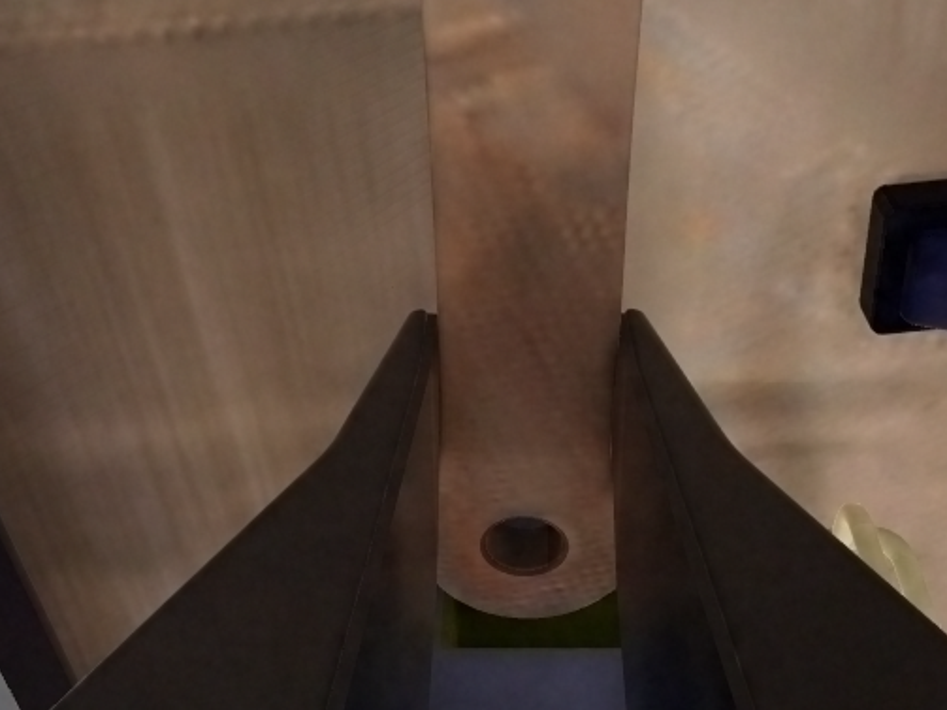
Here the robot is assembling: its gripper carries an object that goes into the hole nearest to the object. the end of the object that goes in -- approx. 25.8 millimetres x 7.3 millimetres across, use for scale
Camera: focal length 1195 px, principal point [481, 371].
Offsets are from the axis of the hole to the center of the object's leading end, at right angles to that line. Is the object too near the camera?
Yes
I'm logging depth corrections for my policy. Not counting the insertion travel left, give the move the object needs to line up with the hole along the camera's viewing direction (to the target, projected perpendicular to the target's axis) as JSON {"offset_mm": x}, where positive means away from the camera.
{"offset_mm": 3}
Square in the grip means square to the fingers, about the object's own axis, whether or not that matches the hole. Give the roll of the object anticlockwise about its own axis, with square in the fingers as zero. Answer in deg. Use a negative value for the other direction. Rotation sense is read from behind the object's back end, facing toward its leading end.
-1
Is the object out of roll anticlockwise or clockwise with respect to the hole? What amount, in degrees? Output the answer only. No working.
Clockwise, 1 deg
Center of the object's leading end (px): [524, 597]
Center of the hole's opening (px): [560, 618]
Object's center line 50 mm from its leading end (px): [530, 257]
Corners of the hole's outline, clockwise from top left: [453, 591], [666, 590], [673, 647], [450, 648]
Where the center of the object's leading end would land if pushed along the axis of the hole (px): [525, 634]
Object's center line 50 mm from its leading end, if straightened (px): [518, 253]
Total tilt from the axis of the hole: 2 deg
